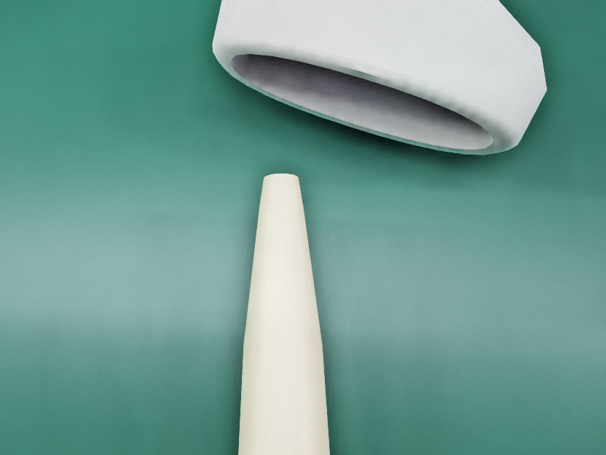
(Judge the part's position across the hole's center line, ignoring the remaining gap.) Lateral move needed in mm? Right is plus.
3.6 mm
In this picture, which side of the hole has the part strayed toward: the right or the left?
It has strayed toward the left.
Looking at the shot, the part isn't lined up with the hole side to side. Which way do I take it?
Right
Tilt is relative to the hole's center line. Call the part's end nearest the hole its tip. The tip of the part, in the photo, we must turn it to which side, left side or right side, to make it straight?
right
